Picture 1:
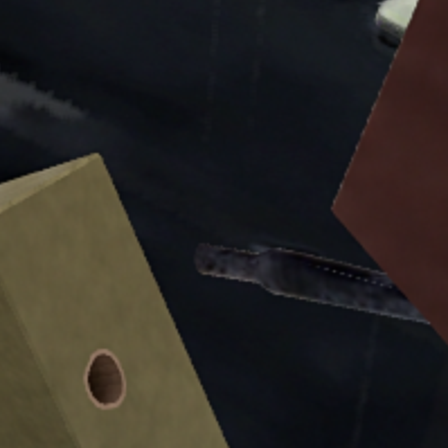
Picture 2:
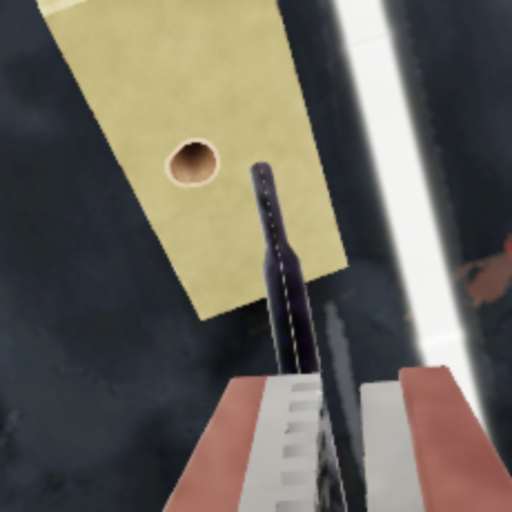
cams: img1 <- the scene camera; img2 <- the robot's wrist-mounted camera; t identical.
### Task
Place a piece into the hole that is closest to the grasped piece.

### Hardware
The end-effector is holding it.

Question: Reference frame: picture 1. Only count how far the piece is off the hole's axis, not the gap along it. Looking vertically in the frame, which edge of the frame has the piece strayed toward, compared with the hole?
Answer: The top edge
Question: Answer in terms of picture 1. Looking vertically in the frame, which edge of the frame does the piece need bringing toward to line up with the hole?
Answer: The bottom edge
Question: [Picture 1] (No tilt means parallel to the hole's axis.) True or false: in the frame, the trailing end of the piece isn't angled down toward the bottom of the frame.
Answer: False
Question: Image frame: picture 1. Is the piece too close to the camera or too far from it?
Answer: Too far
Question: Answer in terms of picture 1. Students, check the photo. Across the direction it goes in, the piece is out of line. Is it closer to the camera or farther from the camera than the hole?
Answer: Farther
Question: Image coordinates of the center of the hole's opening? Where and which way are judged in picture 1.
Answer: (105, 379)
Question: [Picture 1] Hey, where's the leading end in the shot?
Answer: (199, 258)
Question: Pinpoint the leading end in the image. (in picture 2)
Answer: (259, 168)
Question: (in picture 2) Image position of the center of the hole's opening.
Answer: (193, 163)
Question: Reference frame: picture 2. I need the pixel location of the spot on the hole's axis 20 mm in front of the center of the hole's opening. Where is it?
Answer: (239, 301)
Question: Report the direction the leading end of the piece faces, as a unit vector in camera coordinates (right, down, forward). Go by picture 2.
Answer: [-0.22, -0.95, 0.22]
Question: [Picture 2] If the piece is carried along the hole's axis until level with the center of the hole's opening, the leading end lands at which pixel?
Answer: (225, 75)
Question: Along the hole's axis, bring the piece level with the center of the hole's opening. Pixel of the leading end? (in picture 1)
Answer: (107, 280)
